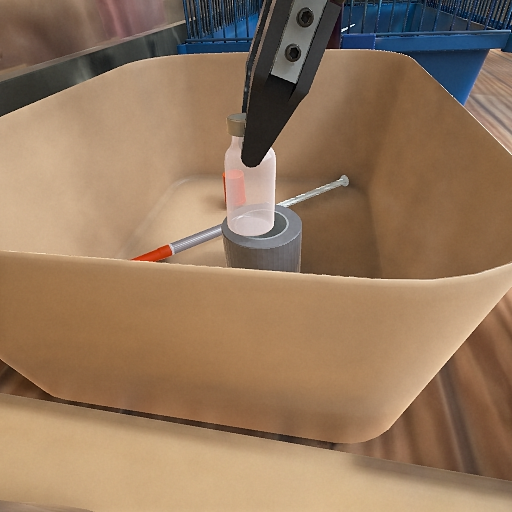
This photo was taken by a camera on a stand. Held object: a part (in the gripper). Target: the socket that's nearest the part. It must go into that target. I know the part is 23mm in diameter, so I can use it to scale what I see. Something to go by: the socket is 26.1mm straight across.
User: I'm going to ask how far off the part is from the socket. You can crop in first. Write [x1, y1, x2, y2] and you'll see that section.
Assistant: [190, 150, 320, 280]
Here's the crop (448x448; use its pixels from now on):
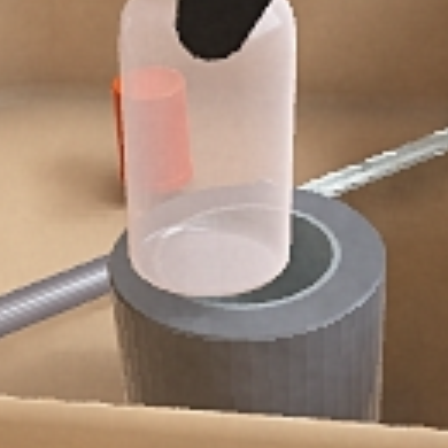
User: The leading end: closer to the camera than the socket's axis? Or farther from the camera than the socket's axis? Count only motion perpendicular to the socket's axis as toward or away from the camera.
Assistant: Closer
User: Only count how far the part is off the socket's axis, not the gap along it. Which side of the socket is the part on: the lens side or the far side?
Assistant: the lens side
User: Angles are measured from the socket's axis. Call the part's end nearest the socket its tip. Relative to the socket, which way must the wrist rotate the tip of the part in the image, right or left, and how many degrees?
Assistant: Right, 3 degrees
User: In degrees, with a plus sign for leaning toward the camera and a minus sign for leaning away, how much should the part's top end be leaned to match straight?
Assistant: +6°
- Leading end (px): (209, 262)
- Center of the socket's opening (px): (246, 253)
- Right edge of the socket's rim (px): (333, 248)
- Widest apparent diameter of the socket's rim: 173 px
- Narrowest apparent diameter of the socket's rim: 96 px
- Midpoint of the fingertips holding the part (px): (192, 28)
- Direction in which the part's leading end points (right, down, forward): [0.00, 0.84, 0.54]
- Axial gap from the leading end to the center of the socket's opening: 2.8 mm
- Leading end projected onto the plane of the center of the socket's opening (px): (210, 278)
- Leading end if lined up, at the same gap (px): (245, 238)
